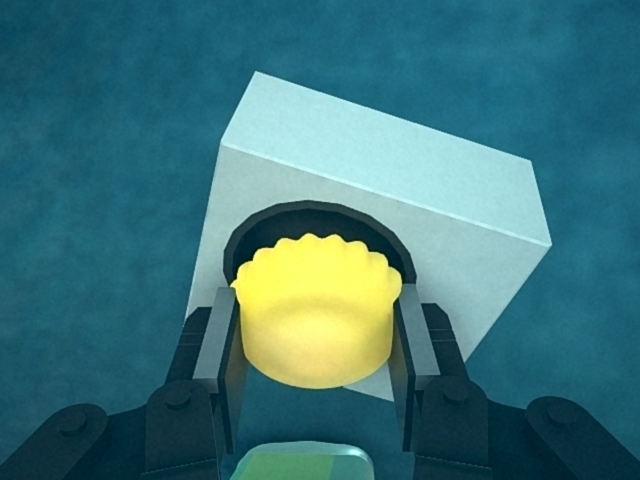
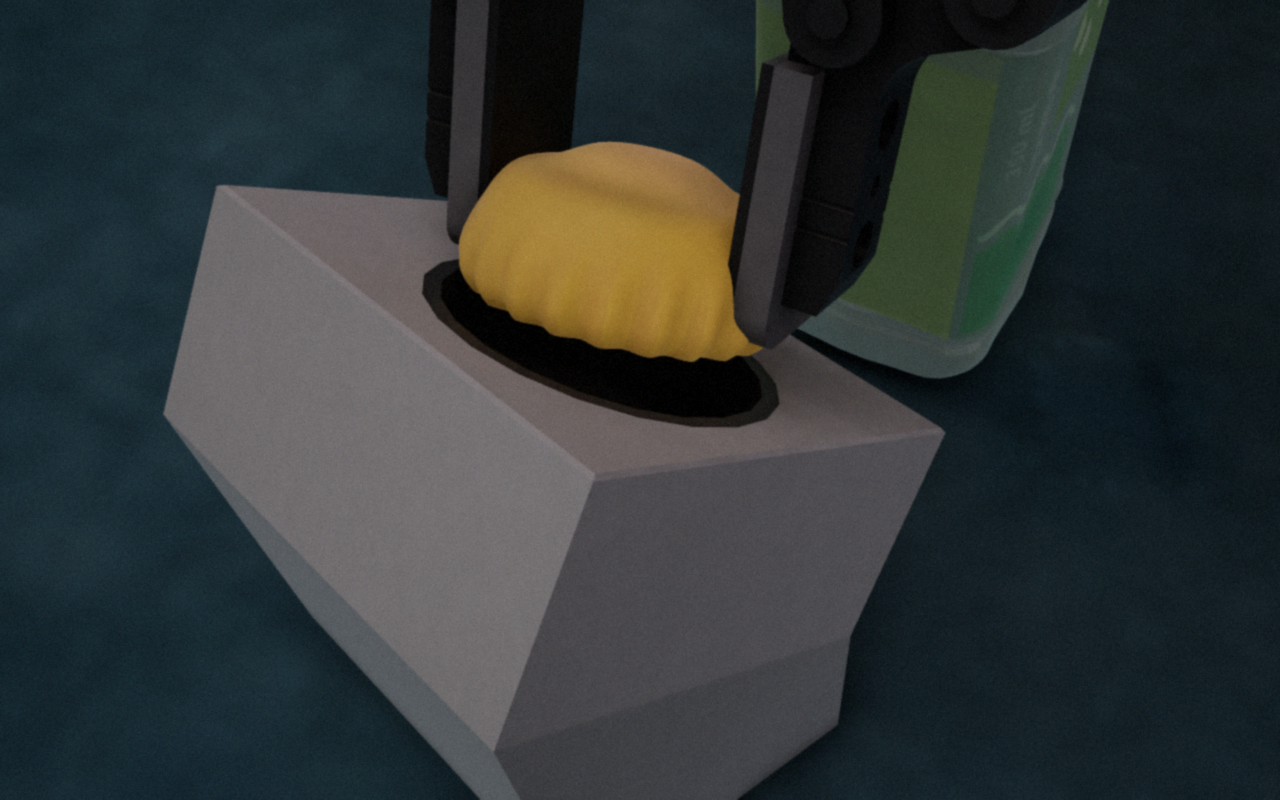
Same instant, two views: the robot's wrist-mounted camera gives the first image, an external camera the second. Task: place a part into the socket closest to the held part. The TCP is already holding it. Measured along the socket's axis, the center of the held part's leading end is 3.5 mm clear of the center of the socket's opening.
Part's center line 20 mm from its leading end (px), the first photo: (317, 351)
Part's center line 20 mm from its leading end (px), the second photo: (647, 172)
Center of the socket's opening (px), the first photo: (318, 278)
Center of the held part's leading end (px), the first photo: (317, 293)
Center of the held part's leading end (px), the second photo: (616, 310)
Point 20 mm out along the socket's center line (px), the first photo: (307, 334)
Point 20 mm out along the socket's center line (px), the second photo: (650, 204)
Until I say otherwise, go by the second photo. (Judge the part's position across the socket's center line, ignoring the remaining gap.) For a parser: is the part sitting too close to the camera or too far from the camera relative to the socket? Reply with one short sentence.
It is too far from the camera.
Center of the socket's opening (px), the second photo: (604, 335)
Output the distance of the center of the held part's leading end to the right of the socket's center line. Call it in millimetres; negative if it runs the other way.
0.5
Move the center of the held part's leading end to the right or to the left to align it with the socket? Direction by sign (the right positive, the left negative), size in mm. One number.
-0.5
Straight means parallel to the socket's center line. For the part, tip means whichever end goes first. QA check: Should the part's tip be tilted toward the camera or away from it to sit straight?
The tip should be tilted 3° away from the camera.
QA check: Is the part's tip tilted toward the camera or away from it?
The tip is tilted 3° toward the camera.
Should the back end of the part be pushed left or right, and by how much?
Right, 7°
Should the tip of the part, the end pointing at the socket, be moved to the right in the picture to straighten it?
No
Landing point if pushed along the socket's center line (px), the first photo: (319, 284)
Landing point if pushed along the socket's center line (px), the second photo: (608, 332)
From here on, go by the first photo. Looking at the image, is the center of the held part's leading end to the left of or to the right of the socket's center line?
Right
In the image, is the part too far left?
No
